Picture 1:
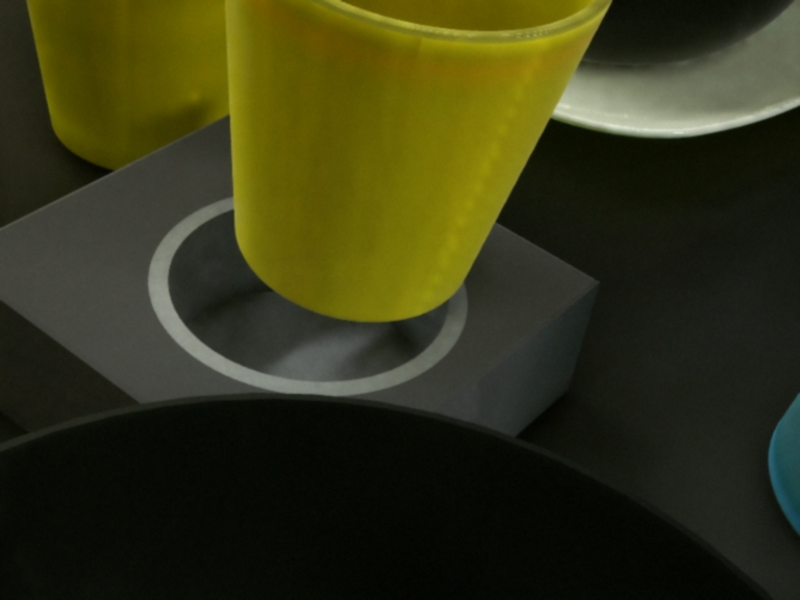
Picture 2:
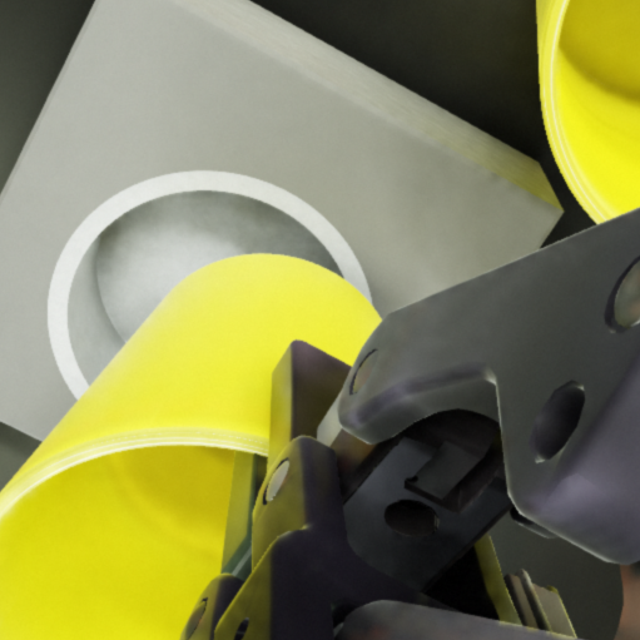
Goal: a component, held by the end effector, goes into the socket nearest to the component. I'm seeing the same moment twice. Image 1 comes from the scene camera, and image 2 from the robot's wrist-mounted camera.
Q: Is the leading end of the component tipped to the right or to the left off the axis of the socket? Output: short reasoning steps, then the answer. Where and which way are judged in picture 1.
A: Leading end at [352, 242]
50 mm back along its center line: [392, 63]
If it were straight, that would be at [379, 54]
The difference has a component of 14.1 px to the right
At about 4.8 px/mm, that's 14.1 / 4.8 = 2.9 mm
Its back end leans asin(2.9 / 50) = 3° that way, so its leading end points to the left
So: left

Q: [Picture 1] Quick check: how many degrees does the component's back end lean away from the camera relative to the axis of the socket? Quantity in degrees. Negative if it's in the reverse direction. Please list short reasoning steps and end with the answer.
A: If it were straight, the component would be seen about 52° from end-on
It's seen about 50° from end-on
Its back end leans 52 - 50 = 2° nearer to the camera, so its leading end points further from the camera
So: -2

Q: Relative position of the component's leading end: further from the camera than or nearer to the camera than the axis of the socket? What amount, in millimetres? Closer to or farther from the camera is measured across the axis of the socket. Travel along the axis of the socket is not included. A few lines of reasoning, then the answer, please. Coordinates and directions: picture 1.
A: Picture 1: leading end at [352, 242], socket at [310, 284]
Picture 2: leading end at [270, 363], socket at [210, 326]
Let g be the gap along the axis, d the offset away from picture 1's camera, and s the offset to the right in picture 1
s ≈ 8.4 mm
In picture 1 it looks 10.8 mm out along the axis: 0.77 g + 0.64 d - 0.01 s = 10.8
In picture 2 it looks 14.7 mm across the axis (right is positive): 0.91 d + 0.4 s = 14.7
Solving: g = 3.8 mm, d = 12.5 mm
So: further, 12.5 mm
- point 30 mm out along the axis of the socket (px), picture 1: [323, 176]
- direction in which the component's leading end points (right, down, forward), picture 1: [-0.19, 0.72, 0.67]
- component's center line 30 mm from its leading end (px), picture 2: [251, 443]
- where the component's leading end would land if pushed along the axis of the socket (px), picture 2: [271, 355]
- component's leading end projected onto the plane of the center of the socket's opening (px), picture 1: [350, 255]

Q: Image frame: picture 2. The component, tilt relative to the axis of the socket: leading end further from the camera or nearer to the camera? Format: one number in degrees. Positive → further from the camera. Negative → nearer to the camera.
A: -4

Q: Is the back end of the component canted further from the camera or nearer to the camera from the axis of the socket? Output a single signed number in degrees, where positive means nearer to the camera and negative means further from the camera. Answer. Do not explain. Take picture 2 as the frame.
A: -4
